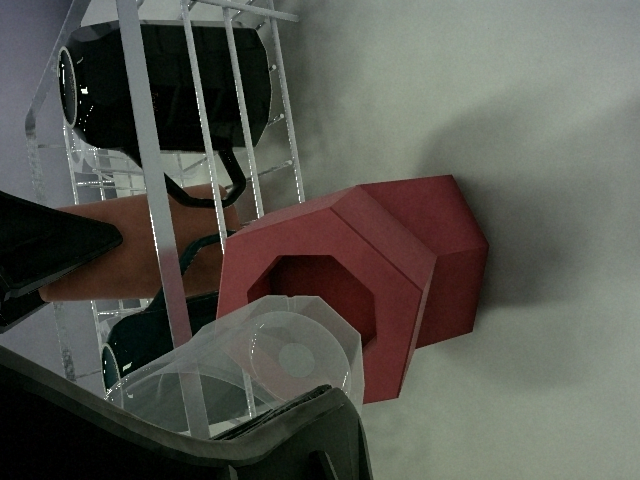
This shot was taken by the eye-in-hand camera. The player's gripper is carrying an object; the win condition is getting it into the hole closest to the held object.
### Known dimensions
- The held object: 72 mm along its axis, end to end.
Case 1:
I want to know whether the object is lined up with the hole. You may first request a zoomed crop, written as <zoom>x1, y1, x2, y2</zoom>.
<zoom>190, 200, 470, 480</zoom>
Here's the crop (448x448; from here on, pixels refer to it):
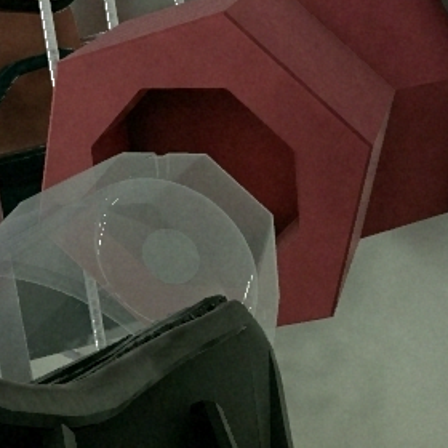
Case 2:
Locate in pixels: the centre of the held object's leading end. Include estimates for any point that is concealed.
(174, 250)
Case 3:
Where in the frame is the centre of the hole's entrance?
(193, 189)
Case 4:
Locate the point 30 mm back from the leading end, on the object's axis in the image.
(124, 321)
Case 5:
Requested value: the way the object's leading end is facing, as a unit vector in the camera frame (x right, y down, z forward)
[0.28, -0.26, 0.92]
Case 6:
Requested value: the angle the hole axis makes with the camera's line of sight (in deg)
29°
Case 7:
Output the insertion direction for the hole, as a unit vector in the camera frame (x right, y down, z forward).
[0.29, -0.27, 0.92]
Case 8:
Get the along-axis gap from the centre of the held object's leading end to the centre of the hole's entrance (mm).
31.7 mm
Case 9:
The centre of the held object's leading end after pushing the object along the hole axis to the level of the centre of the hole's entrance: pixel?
(216, 193)
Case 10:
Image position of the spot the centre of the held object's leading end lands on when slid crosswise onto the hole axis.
(148, 246)
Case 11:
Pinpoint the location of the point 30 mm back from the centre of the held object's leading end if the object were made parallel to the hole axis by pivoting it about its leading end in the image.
(122, 322)
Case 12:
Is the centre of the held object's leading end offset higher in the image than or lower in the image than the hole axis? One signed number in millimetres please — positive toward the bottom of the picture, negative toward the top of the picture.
0.2
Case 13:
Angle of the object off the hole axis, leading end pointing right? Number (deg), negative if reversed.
0
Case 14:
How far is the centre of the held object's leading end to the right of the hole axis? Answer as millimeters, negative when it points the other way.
5.9
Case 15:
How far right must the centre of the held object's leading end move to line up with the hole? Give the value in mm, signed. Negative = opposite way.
-5.9
